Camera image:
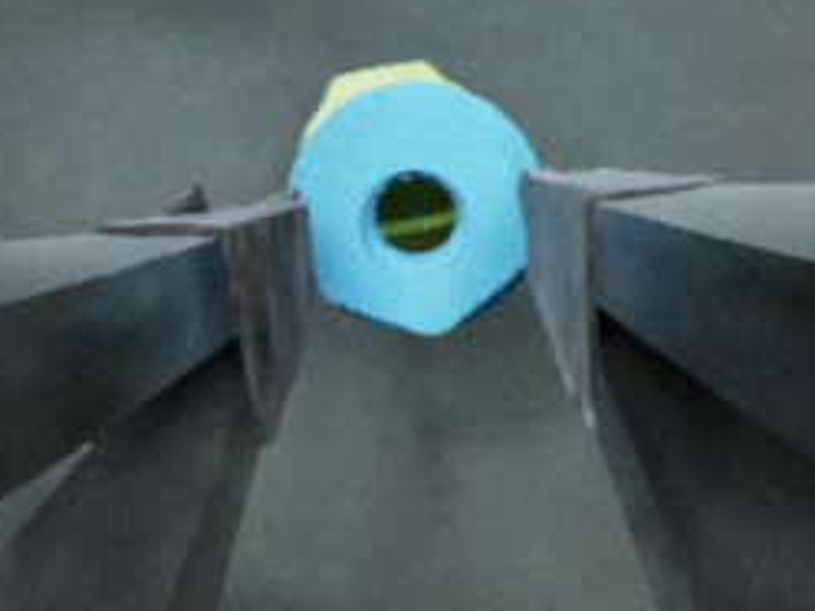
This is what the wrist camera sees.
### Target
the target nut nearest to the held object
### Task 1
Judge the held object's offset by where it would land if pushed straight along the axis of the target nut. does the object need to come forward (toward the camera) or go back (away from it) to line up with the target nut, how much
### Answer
back, 13.0 mm
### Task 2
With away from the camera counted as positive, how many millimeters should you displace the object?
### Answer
13.0 mm
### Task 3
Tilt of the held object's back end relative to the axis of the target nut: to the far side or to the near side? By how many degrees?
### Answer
Near side, 23°
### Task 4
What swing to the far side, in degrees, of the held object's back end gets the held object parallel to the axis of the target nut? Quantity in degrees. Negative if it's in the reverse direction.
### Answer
23
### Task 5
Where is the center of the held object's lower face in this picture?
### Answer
[416, 208]
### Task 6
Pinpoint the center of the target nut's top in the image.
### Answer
[392, 141]
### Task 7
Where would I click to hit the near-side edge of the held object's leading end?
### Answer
[454, 324]
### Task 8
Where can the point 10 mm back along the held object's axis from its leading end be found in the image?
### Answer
[414, 220]
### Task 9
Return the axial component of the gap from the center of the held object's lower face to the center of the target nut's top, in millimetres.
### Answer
7.5 mm
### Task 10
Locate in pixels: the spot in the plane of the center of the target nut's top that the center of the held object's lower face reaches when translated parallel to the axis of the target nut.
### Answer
[419, 221]
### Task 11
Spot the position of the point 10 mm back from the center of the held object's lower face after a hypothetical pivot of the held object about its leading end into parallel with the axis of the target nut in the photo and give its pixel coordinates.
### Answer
[410, 188]
